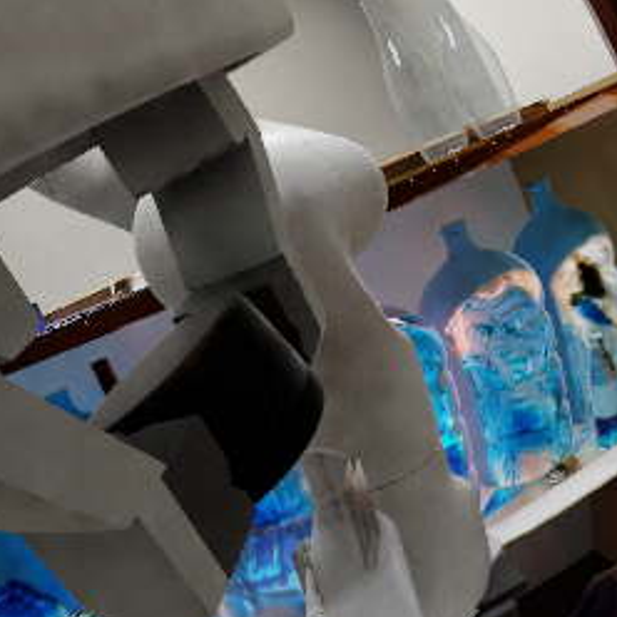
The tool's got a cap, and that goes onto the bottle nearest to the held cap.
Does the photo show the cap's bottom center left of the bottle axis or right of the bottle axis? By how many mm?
3 mm left
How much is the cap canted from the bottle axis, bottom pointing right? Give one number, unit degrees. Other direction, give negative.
20
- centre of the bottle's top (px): [278, 489]
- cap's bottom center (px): [240, 455]
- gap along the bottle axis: 7 mm
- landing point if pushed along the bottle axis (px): [256, 498]
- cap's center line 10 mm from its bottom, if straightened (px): [214, 390]
